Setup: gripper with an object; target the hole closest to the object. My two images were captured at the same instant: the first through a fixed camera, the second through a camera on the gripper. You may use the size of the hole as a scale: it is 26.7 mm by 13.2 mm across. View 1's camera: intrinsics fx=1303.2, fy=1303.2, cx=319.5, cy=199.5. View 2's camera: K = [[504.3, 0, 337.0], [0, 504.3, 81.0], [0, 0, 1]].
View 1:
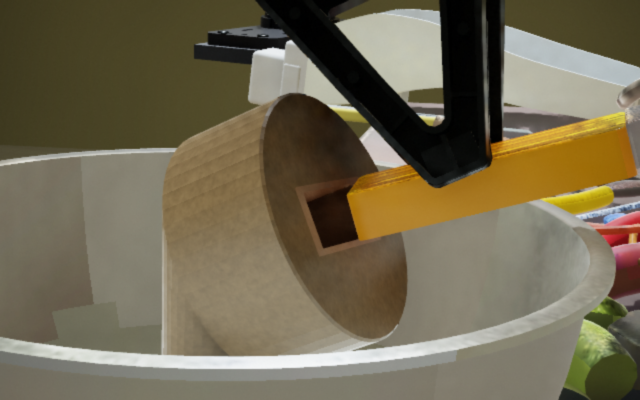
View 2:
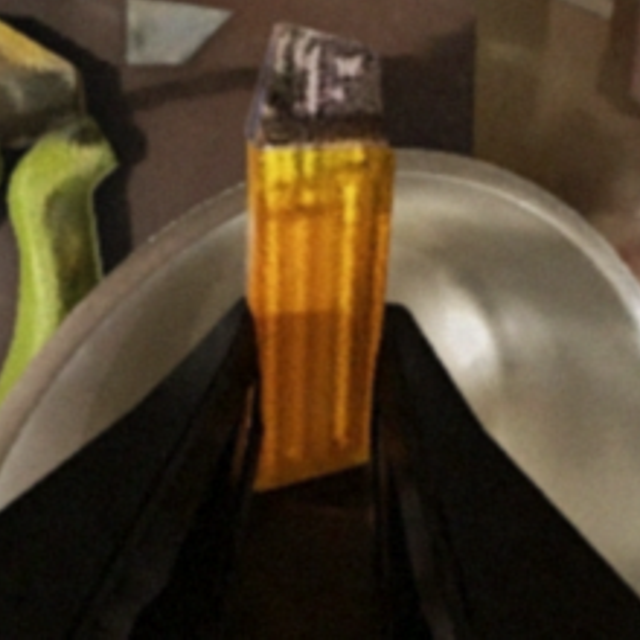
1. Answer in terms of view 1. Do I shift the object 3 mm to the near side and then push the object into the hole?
No. Tilt the object's rear end 8 degrees toward the top of the picture and 12 degrees to the near side, pivoting on its leading end. Roll it 11 degrees clockwise, as seen from its rear end. Then make that move, and guide it straight in.

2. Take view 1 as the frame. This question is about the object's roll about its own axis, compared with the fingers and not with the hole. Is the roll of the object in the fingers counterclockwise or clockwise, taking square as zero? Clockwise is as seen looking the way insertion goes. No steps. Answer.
counterclockwise

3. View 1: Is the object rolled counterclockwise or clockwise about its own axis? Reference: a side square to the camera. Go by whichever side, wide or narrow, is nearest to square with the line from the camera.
counterclockwise
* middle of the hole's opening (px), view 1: (339, 214)
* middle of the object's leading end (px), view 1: (356, 207)
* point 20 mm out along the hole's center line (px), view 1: (414, 184)
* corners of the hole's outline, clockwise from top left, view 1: (303, 192), (355, 182), (374, 234), (323, 248)
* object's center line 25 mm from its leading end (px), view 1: (461, 183)
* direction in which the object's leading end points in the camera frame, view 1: [-0.94, 0.22, 0.26]
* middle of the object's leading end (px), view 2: (303, 455)
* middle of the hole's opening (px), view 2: (315, 468)
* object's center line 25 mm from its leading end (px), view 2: (313, 338)
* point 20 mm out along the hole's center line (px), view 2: (347, 390)
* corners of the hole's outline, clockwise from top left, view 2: (251, 426), (373, 445), (384, 514), (246, 495)
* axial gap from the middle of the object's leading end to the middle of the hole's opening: 3 mm
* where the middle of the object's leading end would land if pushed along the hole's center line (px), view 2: (299, 467)
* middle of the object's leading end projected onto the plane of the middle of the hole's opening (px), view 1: (346, 212)

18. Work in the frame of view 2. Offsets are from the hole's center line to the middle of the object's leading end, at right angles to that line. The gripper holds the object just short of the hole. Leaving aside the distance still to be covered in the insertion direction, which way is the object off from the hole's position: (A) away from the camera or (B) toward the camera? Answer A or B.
B

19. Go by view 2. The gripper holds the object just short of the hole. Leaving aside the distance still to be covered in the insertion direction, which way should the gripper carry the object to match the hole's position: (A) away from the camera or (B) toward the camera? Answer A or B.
A

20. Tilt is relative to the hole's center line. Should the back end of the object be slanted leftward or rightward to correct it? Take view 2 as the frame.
It should be slanted rightward.

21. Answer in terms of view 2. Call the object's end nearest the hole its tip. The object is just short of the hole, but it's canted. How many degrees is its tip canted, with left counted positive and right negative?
-14°

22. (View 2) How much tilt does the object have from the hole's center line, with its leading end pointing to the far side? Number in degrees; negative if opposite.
-2

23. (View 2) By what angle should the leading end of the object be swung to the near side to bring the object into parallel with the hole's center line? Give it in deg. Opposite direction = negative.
-2

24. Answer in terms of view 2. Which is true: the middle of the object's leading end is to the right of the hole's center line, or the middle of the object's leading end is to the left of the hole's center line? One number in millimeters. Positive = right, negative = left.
-3
